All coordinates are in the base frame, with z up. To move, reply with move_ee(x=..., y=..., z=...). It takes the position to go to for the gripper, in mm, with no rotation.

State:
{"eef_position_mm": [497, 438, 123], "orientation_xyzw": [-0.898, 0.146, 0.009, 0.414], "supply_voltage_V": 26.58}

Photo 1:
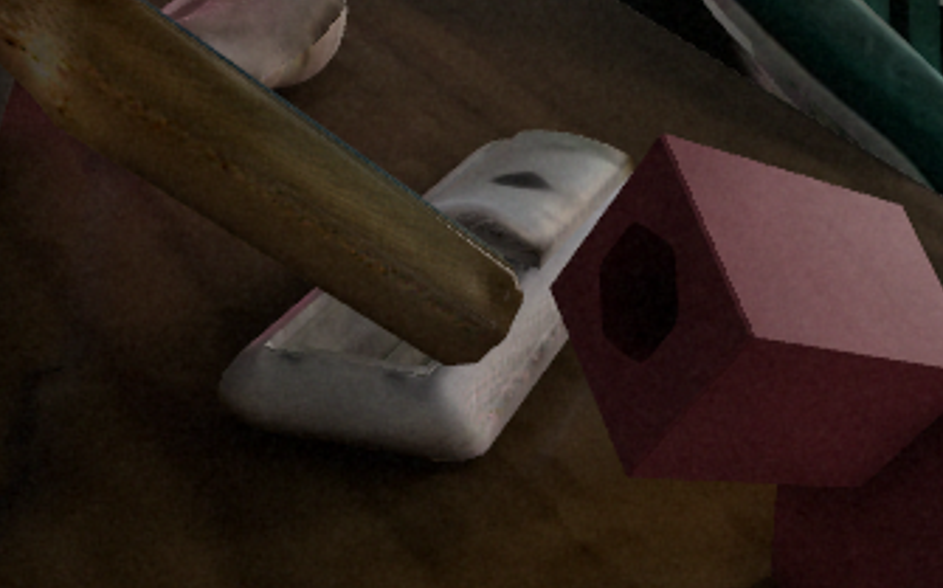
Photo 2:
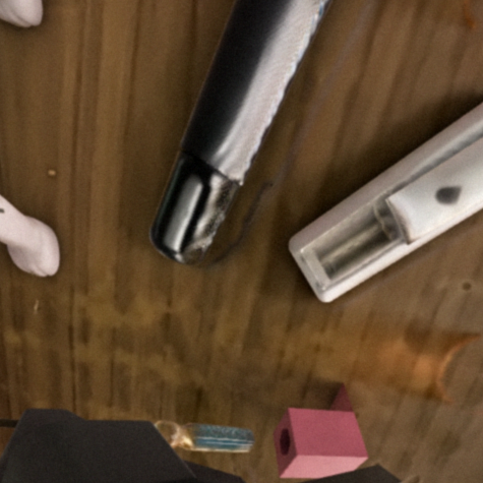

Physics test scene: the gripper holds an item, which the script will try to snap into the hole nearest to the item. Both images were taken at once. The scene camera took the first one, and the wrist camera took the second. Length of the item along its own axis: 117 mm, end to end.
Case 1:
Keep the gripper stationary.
move_ee(x=497, y=438, z=123)
